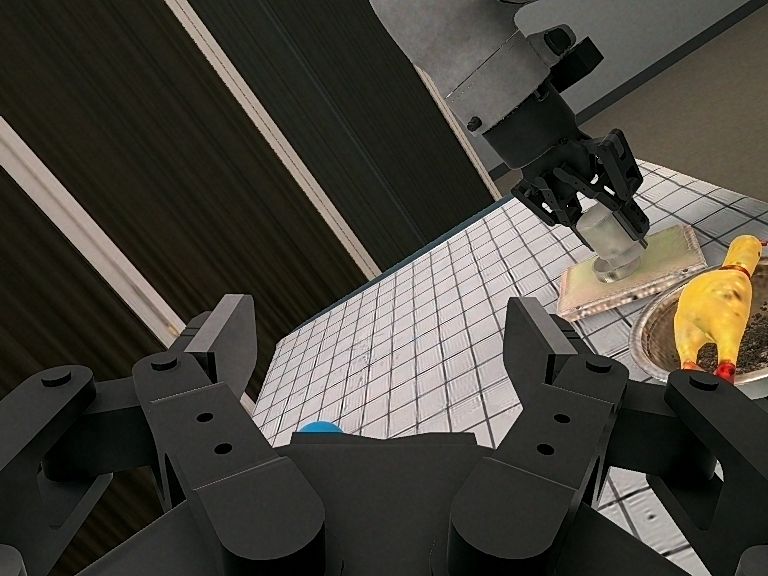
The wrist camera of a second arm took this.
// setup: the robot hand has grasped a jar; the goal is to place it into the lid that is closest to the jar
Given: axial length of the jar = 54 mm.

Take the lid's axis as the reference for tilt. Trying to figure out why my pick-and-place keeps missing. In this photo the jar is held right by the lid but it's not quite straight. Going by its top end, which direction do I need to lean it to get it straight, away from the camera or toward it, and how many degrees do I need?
Toward the camera, 3°

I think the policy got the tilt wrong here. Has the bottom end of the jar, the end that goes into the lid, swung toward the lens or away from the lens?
toward

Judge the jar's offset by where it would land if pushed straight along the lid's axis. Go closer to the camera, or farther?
Farther.

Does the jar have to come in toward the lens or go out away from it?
out

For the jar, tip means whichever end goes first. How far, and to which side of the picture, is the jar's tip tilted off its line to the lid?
10° to the right

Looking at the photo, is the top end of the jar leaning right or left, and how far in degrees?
Left, 10°

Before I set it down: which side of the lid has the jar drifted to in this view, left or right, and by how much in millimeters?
Right, 15 millimeters

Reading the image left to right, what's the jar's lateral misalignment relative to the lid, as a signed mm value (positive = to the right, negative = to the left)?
+15 mm
